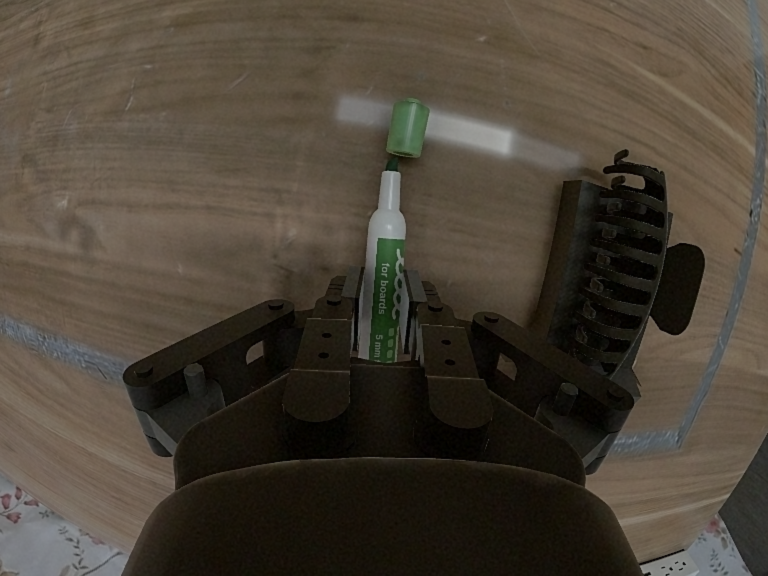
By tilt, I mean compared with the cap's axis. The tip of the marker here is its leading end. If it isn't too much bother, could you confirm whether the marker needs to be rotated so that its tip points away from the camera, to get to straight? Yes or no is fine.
No

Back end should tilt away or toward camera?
away

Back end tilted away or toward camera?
toward

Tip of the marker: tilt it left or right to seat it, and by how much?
Right by 6°

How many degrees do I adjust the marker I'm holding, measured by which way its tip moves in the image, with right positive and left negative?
6°

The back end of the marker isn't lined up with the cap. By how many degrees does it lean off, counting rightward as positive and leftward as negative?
+6°

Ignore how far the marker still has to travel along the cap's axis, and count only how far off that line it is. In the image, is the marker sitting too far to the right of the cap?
No

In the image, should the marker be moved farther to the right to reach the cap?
Yes

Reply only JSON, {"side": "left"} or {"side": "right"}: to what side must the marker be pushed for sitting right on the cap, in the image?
{"side": "right"}
